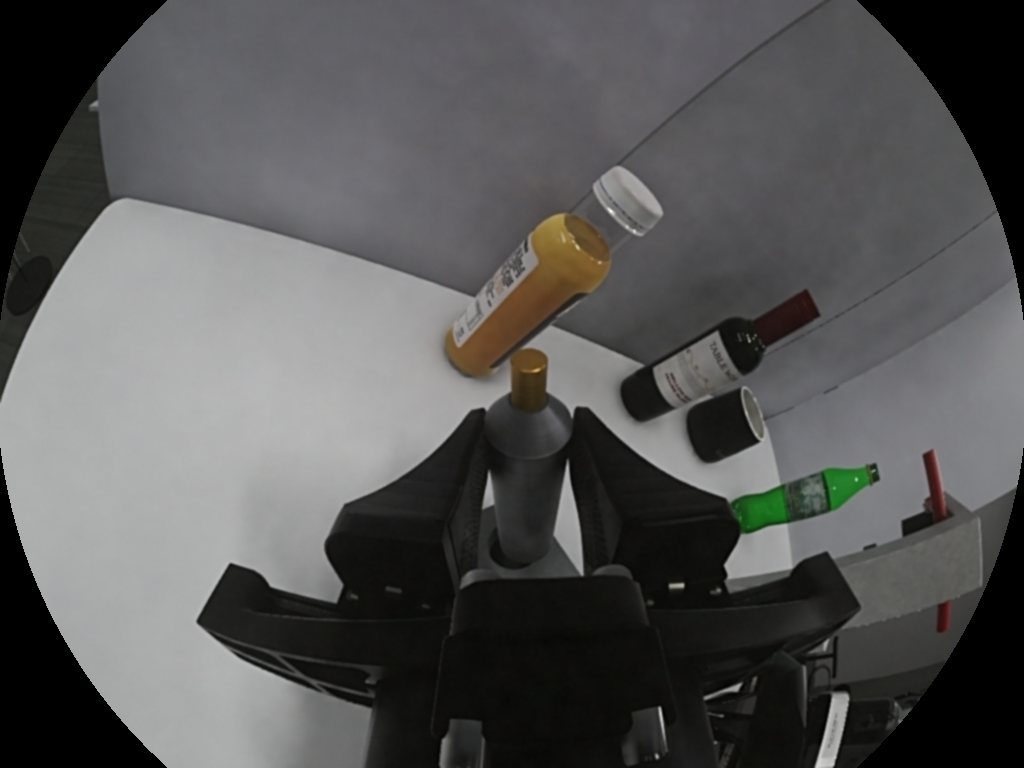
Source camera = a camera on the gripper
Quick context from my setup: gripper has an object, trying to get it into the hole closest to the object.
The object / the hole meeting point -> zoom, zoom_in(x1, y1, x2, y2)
zoom_in(440, 430, 620, 610)
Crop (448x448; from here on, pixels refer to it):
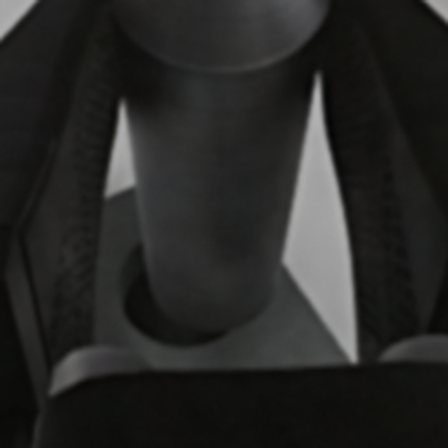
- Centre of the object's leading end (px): (213, 274)
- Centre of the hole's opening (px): (184, 285)
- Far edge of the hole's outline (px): (183, 226)
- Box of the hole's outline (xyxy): [117, 226, 251, 347]
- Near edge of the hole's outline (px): (184, 347)
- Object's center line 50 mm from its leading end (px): (216, 166)
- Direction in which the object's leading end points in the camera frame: [0.02, 0.73, 0.68]
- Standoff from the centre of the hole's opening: 0.9 mm
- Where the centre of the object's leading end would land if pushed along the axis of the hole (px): (213, 276)
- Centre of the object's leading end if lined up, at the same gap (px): (184, 284)
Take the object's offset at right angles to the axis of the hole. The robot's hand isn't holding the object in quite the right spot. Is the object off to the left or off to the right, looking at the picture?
It's off to the right.
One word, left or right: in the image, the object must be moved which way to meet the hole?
left
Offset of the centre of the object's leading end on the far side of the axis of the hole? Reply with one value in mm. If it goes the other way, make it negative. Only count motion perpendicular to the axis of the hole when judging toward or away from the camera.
2.1
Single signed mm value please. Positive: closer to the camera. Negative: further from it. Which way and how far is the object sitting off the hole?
-2.1
